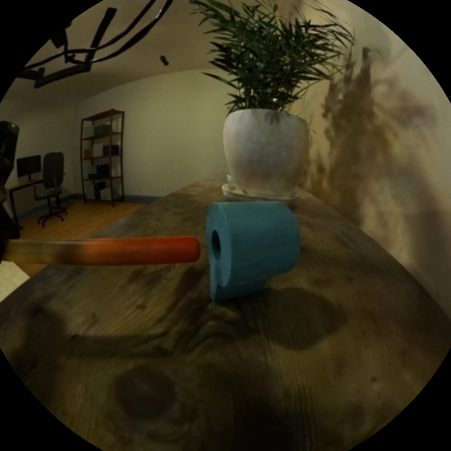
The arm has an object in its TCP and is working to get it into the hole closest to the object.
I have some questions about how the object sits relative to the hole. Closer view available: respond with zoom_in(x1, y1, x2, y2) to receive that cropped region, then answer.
zoom_in(110, 190, 240, 320)
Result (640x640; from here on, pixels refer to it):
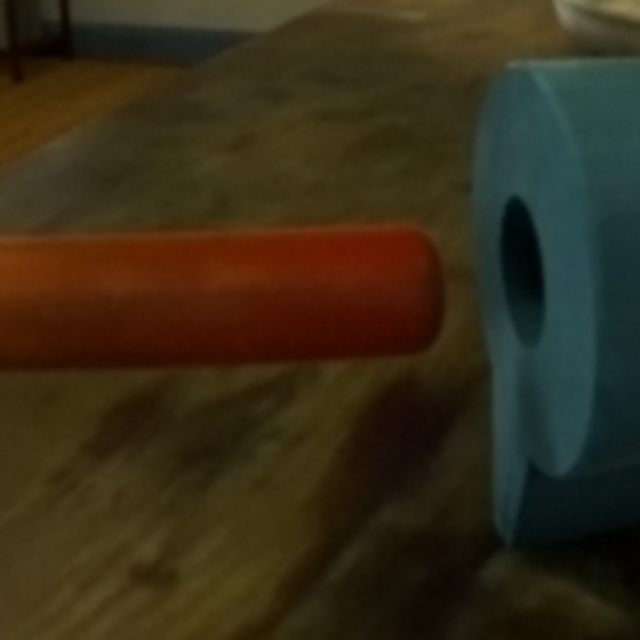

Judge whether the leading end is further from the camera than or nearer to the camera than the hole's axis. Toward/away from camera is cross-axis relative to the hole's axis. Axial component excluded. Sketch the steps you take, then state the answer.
Leading end at x=438, y=288, hole at x=520, y=272
Gap along the axis ≈ 7.1 mm
Pushed straight in, it lands at x=512, y=280
Its miss has a component of 8.9 px further from the camera
Scale that way ≈ 2.85 px/mm
Offset = 8.9 / 2.85 = 3.1 mm
Answer: further

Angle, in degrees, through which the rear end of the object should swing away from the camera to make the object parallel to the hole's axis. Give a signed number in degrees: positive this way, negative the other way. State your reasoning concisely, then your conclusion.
If it were straight, the object would be seen about 80° from end-on
It's seen about 79° from end-on
Its rear end leans 80 - 79 = 1° nearer to the camera, so its leading end points further from the camera
Answer: 1

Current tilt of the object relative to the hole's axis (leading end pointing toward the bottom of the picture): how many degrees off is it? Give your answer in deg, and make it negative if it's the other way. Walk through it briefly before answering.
Leading end at x=438, y=288
30 mm back along its center line: x=112, y=302
If it were straight, that would be at x=114, y=317
The difference has a component of 14.9 px toward the top of the picture
At about 11.37 px/mm, that's 14.9 / 11.37 = 1.3 mm
Its rear end leans asin(1.3 / 30) = 2° that way, so its leading end points toward the bottom of the picture
Answer: 2
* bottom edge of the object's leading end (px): x=443, y=348
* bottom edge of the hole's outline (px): x=529, y=350
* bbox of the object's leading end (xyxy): [427, 228, 451, 348]
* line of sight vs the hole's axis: 74°
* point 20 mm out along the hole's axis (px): x=299, y=295
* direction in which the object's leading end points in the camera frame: [0.94, -0.03, 0.34]
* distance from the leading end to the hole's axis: 3.2 mm
